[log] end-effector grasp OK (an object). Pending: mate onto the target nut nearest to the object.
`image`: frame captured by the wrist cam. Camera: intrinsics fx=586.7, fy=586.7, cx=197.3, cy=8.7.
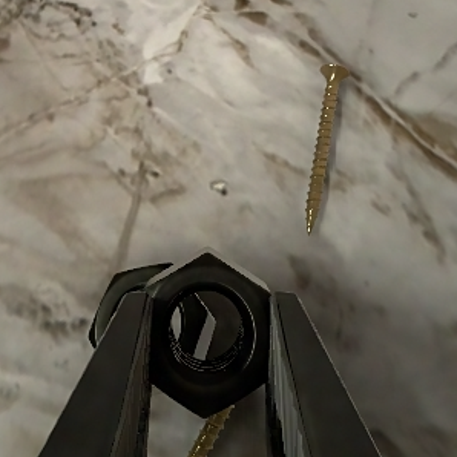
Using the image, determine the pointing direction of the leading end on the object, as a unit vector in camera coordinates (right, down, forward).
[0.02, 0.28, 0.96]
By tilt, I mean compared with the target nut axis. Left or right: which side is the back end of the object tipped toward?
Right
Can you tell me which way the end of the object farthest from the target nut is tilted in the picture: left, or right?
Right
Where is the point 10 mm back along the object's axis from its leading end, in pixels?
(206, 331)
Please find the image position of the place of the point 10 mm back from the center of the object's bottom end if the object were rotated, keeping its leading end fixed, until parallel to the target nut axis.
(197, 306)
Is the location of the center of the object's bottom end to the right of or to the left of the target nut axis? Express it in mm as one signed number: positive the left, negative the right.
-13
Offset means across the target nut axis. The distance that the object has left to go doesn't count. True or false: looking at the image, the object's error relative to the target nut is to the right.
True
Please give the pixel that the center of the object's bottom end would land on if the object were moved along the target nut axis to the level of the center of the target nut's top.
(211, 324)
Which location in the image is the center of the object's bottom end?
(206, 317)
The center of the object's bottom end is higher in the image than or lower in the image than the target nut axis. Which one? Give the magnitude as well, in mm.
0 mm
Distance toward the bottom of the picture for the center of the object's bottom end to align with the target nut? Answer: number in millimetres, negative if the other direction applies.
0
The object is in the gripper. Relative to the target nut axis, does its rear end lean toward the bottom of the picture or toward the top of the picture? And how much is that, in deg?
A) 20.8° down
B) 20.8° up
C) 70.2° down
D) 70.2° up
A
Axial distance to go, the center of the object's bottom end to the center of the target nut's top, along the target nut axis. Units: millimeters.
7 mm
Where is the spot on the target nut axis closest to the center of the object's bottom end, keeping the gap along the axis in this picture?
(137, 317)
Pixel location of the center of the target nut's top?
(146, 324)
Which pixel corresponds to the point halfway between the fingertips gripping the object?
(206, 321)
